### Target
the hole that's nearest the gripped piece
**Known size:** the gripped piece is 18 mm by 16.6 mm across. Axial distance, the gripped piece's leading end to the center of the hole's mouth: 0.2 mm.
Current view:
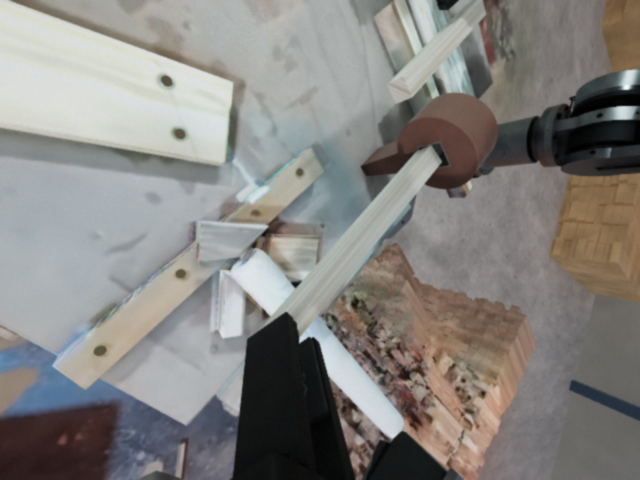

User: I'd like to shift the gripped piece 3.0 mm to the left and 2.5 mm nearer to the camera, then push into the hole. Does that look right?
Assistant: Not yet. That move goes the wrong way. Roll the gripped piece 9.8° clockwise, as seen from its rear end. Move the gripped piece 3.0 mm to the right and 2.5 mm nearer to the camera. Then guide it straight in.
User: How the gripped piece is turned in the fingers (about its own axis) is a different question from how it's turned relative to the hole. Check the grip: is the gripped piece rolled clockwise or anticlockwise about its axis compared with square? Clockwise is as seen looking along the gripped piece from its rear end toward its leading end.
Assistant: anticlockwise
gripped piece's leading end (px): [429, 156]
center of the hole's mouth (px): [433, 156]
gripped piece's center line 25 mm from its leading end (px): [414, 174]
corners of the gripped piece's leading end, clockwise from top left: [416, 151], [431, 144], [442, 161], [427, 167]
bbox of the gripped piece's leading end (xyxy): [416, 144, 442, 167]
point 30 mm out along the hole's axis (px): [415, 178]
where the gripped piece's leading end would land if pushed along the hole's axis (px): [429, 156]
